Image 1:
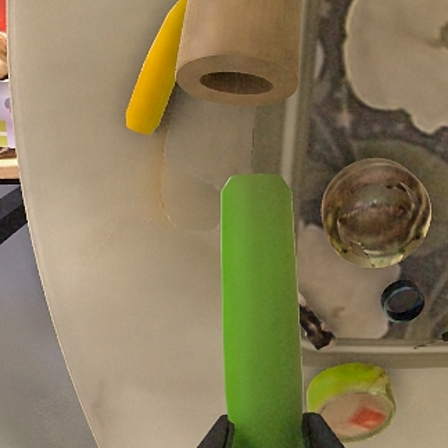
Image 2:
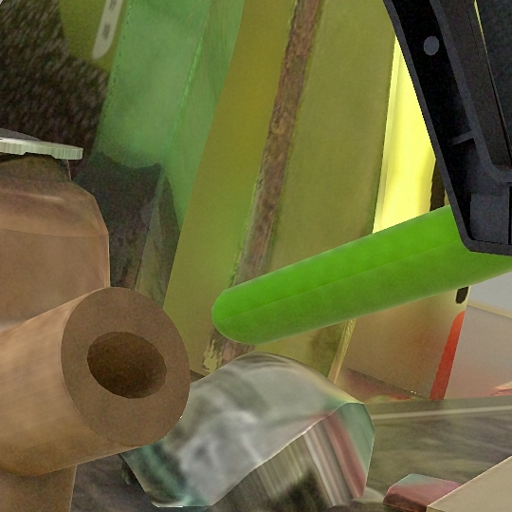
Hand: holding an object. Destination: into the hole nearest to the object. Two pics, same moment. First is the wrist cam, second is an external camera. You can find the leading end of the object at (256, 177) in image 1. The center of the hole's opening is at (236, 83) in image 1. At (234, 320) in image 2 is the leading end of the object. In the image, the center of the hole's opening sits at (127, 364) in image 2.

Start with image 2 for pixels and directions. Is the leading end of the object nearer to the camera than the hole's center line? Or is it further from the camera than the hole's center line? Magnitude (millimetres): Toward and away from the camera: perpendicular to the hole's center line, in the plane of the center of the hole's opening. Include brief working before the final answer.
Image 2: leading end at (234, 320), hole at (127, 364)
Image 1: leading end at (256, 177), hole at (236, 83)
Let g be the gap along the axis, d the offset away from image 2's camera, and s the offset downward in image 2
s ≈ -1.0 mm
In image 2 it looks 20.5 mm out along the axis: 0.62 g + 0.78 d = 20.5
In image 1 it looks 20.5 mm out along the axis: 0.91 g - 0.14 d + 0.4 s = 20.5
Solving: g = 24.1 mm, d = 7.2 mm
Answer: 7.2 mm further
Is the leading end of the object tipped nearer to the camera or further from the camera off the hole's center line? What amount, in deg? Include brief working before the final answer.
If it were straight, the object would be seen about 43° from end-on
It's seen about 49° from end-on
Its back end leans 49 - 43 = 6° further from the camera, so its leading end points nearer to the camera
Answer: 6 degrees nearer
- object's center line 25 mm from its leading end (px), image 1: (260, 289)
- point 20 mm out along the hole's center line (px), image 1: (229, 161)
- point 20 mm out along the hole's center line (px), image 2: (194, 340)
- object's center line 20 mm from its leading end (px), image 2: (320, 291)
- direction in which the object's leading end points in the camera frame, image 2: [-0.66, 0.28, 0.70]
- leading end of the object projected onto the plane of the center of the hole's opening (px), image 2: (152, 350)
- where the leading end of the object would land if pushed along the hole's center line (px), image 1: (263, 80)
